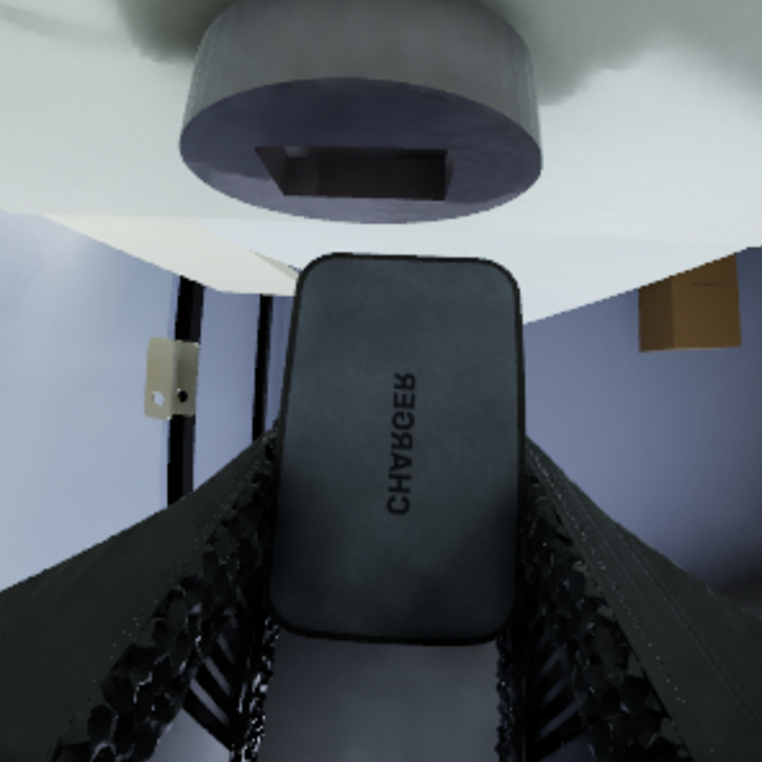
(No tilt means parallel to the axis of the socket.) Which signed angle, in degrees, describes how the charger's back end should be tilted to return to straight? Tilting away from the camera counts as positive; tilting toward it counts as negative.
+15.4°
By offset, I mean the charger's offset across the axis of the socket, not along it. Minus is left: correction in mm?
-12 mm
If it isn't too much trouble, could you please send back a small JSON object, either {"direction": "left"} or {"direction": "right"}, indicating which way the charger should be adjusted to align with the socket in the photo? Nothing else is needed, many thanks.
{"direction": "left"}
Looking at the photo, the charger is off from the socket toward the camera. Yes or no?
Yes
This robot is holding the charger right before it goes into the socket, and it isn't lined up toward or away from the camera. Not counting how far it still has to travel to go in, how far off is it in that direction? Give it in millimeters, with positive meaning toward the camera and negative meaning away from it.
+9 mm
